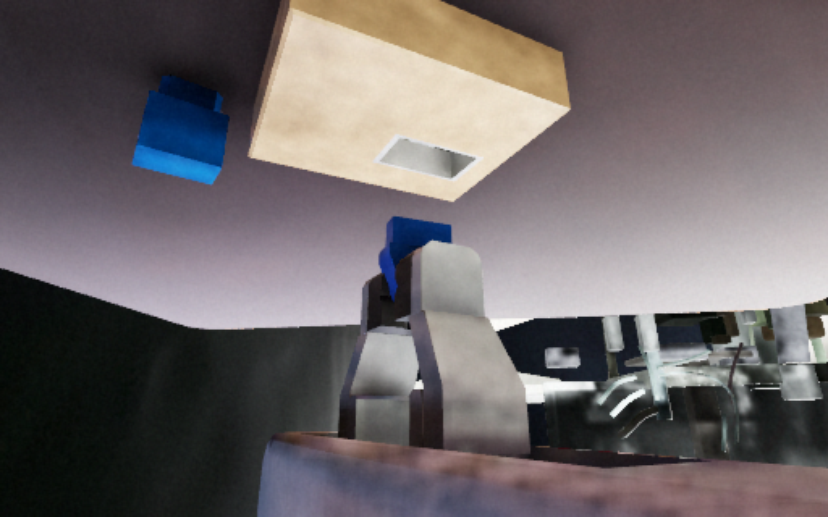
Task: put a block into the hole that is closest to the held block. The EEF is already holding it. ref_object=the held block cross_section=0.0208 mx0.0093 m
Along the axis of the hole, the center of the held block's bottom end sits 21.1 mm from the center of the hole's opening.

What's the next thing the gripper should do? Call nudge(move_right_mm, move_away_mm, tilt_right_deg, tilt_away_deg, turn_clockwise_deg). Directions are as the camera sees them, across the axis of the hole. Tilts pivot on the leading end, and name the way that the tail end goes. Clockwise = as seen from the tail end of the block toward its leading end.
nudge(3.0, -0.5, 1, 0, 7)
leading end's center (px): [418, 224]
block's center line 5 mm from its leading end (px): [418, 240]
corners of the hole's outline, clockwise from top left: [398, 136], [477, 158], [452, 179], [378, 161]
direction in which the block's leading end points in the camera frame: [0.01, -0.94, 0.34]
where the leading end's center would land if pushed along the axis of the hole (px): [417, 160]
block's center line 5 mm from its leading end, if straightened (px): [419, 240]
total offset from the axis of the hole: 3 mm
